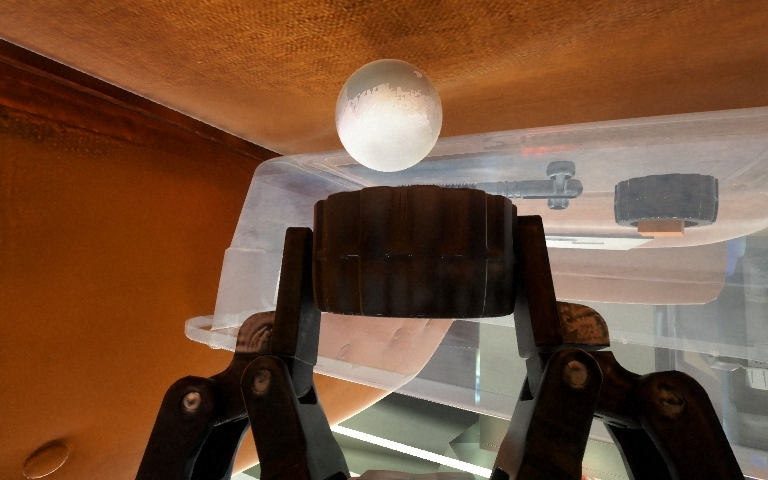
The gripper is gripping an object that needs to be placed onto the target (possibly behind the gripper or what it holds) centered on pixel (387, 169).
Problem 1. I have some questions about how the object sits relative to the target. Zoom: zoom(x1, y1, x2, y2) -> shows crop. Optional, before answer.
zoom(250, 100, 580, 430)
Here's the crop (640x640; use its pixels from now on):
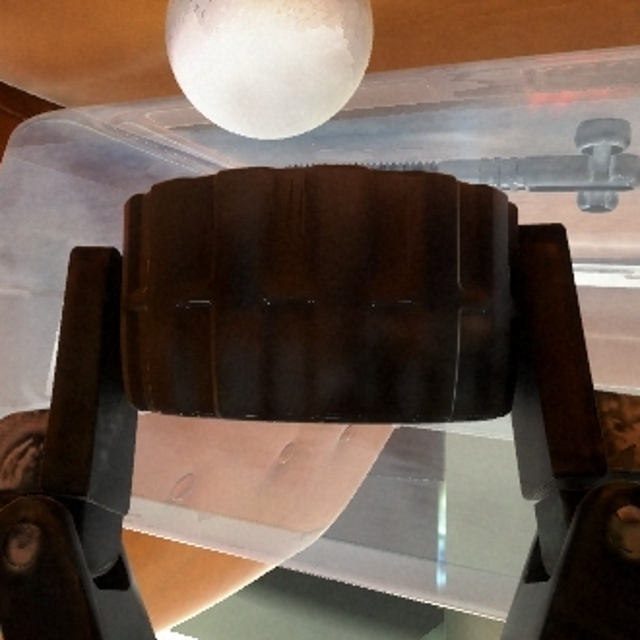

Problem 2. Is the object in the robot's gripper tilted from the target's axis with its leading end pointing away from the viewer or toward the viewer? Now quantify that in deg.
Away, 3°

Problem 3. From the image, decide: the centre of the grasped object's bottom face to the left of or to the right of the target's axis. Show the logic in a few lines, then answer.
Leading end at (316, 212), target at (266, 134)
Gap along the axis ≈ 15.3 mm
Pushed straight on, it lands at (318, 119)
Its miss has a component of 51.2 px to the right
Scale that way ≈ 5.91 px/mm
Offset = 51.2 / 5.91 = 8.7 mm
Answer: Right

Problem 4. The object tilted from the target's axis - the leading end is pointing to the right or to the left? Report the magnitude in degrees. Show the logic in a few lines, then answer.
Leading end at (316, 212)
30 mm back along its center line: (315, 401)
If it were straight, that would be at (313, 400)
The difference has a component of 1.1 px to the right
At about 6.39 px/mm, that's 1.1 / 6.39 = 0.2 mm
Its back end leans asin(0.2 / 30) = 0° that way
Answer: 0°

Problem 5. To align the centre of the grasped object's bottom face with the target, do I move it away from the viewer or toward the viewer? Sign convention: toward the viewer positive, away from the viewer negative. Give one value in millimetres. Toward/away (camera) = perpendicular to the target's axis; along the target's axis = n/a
-9.0

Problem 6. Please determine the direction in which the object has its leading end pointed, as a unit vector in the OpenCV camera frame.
[0.02, -0.99, 0.13]
